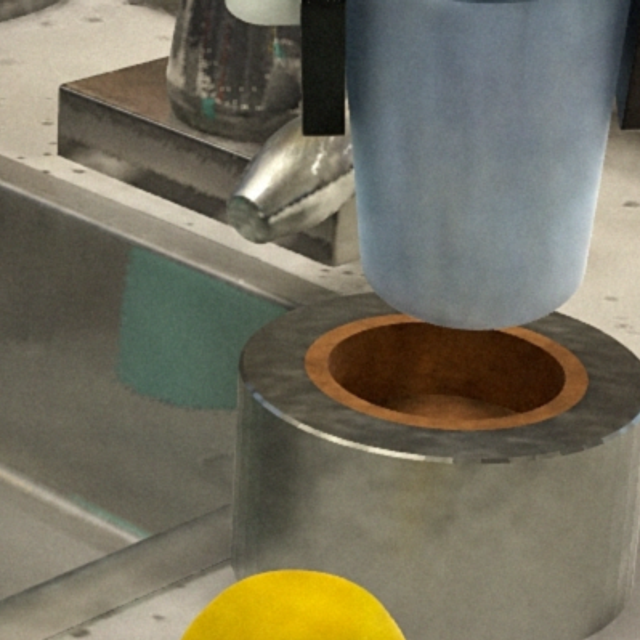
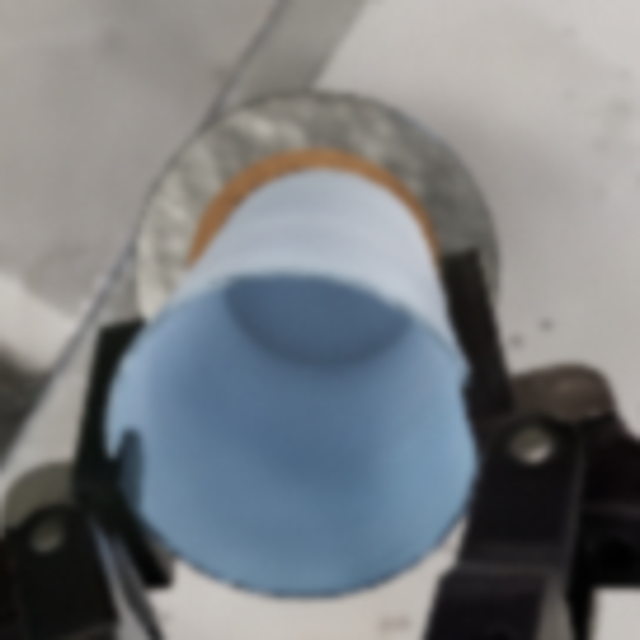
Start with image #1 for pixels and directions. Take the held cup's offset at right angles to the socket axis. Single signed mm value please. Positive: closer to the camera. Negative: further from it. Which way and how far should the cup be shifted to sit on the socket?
2

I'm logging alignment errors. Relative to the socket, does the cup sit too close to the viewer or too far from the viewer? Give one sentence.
It sits too far from the viewer.

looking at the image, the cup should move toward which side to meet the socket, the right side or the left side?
the left side

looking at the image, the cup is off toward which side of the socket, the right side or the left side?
the right side

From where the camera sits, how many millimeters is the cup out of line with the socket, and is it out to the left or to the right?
3 mm, to the right

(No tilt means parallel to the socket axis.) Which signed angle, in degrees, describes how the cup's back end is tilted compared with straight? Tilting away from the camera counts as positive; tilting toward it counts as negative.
-14.3°

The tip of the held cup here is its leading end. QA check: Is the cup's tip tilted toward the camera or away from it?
The tip is tilted 14.3° away from the camera.

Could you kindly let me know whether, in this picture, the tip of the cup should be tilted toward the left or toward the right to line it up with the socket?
The tip should be tilted toward the left.
